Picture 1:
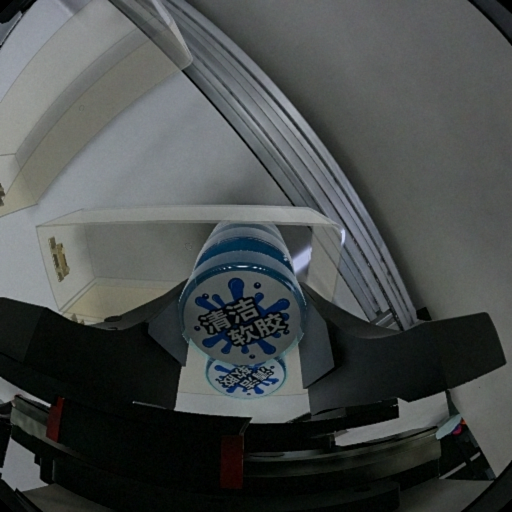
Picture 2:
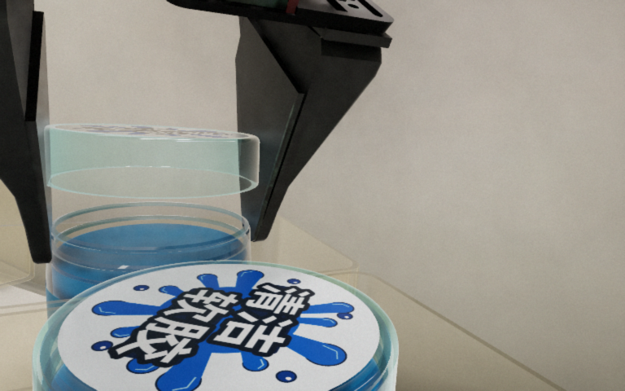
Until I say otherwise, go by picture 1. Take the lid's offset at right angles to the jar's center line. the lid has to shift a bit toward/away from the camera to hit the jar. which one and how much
toward, 3 mm
